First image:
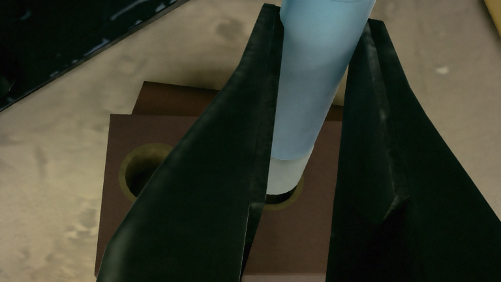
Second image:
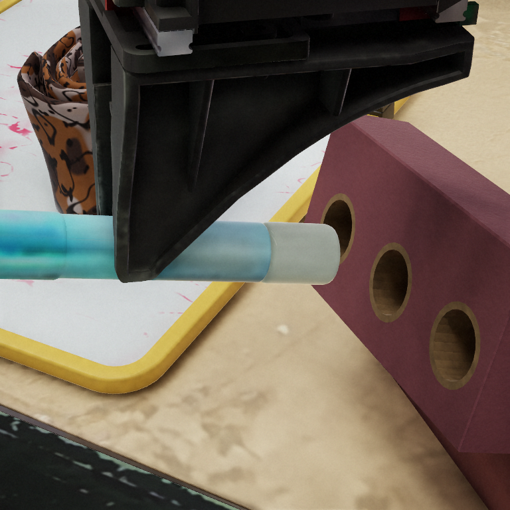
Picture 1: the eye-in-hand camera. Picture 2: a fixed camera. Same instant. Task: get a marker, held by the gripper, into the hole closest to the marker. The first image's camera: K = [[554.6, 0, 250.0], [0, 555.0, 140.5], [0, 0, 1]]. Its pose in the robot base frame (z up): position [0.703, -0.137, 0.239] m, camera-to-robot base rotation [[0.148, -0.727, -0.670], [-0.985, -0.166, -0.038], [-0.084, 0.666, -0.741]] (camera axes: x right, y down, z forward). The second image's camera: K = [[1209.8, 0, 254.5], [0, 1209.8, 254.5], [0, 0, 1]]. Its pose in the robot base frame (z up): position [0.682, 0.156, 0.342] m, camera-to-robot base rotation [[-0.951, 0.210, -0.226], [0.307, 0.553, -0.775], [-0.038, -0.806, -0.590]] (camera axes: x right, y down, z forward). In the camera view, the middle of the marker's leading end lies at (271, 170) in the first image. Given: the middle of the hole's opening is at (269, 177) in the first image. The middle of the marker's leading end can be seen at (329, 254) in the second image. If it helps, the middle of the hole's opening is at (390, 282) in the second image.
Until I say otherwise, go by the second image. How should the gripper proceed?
Swing the marker's back end 4 degrees up in the image and 2 degrees closer to the camera, pivoting on its leading end. Move the marker 7 mm down in the image and 7 mm farther from the camera. Then slide it straight in.
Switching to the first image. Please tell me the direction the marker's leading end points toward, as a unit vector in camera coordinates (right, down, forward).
[-0.12, 0.51, 0.85]
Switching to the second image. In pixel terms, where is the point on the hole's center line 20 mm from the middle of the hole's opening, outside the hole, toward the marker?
(340, 277)
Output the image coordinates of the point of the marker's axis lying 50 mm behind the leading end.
(189, 250)
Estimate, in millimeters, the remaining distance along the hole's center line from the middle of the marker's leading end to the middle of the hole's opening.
29 mm
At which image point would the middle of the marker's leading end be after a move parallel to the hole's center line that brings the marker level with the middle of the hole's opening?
(402, 262)
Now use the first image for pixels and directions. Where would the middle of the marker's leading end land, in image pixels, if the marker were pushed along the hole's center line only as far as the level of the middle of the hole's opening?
(261, 199)
